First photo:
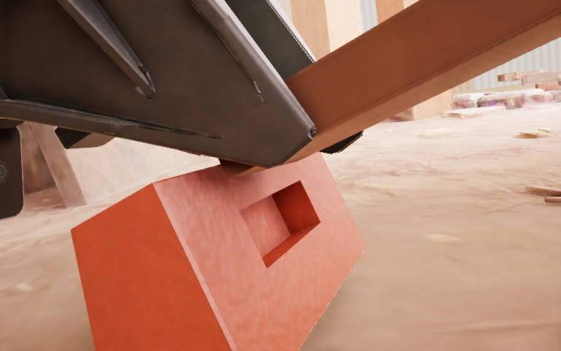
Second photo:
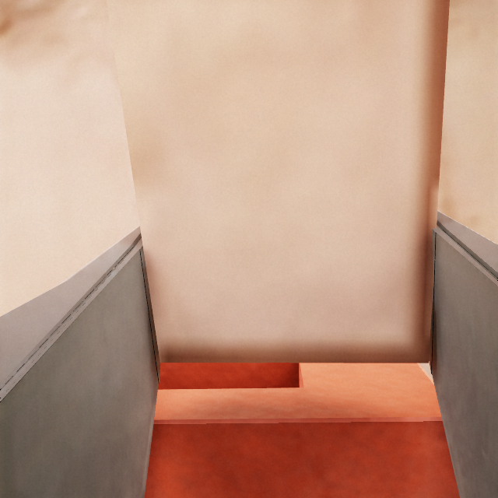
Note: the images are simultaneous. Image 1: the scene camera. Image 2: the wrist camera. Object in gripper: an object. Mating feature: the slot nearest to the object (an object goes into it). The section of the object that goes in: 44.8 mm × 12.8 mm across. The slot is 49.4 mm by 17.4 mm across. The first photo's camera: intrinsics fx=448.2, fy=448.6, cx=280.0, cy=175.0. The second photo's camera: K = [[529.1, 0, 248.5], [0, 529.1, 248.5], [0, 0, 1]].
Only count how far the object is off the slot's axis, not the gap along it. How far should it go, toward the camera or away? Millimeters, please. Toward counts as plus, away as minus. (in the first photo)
-21.5 mm
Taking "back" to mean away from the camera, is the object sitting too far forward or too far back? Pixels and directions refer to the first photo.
too far forward
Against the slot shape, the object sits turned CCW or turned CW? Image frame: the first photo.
CW
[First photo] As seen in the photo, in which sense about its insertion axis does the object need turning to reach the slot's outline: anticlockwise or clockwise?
anticlockwise
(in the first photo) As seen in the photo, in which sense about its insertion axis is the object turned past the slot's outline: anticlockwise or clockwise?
clockwise
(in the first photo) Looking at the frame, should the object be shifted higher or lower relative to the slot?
Lower
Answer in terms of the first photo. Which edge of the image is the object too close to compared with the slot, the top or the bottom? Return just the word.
top
